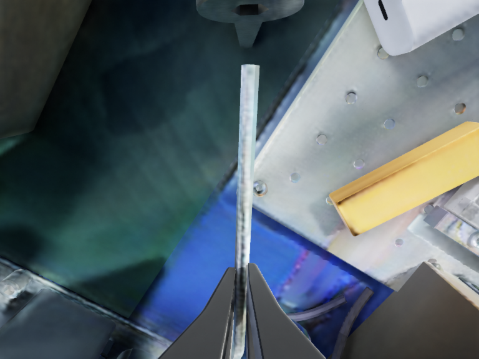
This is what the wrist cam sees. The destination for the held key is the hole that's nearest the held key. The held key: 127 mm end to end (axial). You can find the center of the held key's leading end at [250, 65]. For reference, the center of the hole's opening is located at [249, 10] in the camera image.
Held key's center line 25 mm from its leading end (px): [246, 145]
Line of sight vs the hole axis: 75 degrees
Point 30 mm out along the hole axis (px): [252, 115]
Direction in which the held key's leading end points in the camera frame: [0.04, -0.95, -0.32]
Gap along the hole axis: 14.9 mm
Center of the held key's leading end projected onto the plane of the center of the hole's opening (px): [249, 10]
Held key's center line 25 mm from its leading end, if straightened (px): [252, 145]
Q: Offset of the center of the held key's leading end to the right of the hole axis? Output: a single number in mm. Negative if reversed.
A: -0.2
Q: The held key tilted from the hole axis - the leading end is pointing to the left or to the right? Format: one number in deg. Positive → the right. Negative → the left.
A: 4
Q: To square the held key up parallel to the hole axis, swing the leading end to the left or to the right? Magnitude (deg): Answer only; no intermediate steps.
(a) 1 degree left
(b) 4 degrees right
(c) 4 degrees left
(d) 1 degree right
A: c
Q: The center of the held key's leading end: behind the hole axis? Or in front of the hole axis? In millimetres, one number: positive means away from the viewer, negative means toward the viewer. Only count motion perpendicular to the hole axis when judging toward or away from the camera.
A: 0.4
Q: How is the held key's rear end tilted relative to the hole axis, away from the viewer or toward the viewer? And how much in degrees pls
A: Away, 2 degrees
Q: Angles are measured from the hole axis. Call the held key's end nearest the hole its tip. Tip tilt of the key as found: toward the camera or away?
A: As found, the tip is tilted 2° toward the camera.
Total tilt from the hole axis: 5 degrees
